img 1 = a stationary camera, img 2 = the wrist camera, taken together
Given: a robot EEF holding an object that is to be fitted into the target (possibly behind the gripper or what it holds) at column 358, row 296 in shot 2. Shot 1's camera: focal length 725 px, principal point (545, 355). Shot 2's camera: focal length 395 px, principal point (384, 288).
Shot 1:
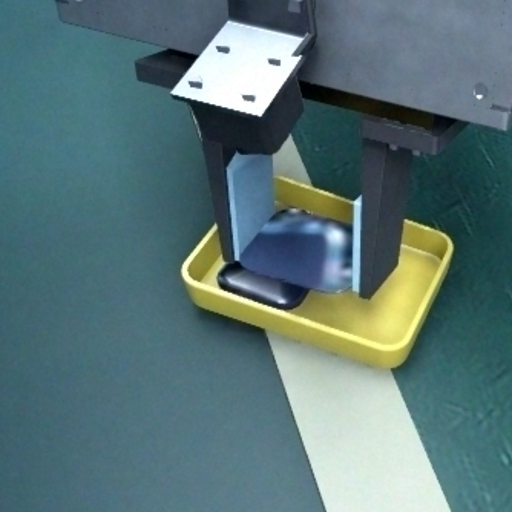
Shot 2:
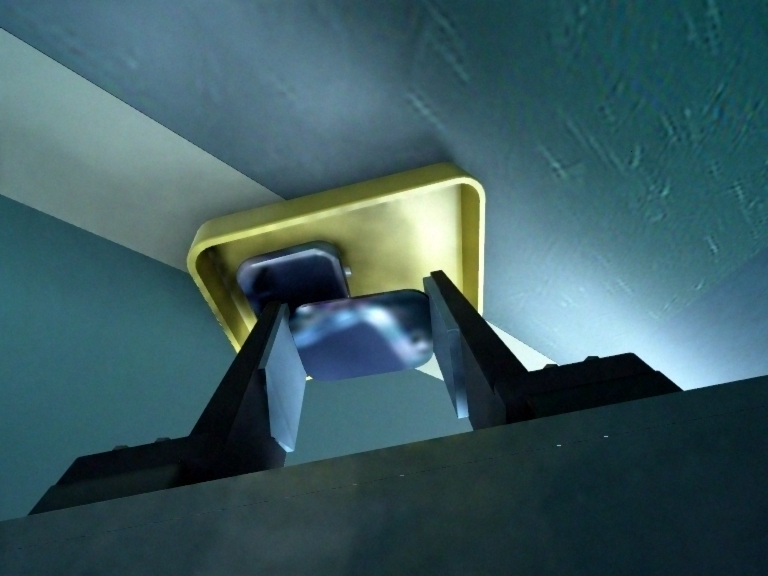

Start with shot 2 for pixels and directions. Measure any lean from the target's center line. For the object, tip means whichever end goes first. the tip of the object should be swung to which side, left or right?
left
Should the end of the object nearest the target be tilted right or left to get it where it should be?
left
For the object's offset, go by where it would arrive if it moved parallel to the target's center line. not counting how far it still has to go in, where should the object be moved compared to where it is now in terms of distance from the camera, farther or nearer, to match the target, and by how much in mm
nearer, 8.9 mm
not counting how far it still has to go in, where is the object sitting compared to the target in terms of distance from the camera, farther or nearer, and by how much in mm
farther, 8.9 mm
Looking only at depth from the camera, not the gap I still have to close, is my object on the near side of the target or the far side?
It's on the far side.
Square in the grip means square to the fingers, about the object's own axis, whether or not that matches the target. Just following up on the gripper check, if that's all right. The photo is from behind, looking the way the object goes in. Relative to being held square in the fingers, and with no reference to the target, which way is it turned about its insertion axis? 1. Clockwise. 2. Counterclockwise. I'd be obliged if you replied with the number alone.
1
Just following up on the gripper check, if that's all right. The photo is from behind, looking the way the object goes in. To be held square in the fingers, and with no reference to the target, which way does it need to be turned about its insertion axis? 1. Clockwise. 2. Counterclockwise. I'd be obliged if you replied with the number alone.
2
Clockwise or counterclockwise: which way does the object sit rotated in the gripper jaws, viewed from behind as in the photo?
Clockwise
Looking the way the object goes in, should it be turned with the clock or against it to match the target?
Against it
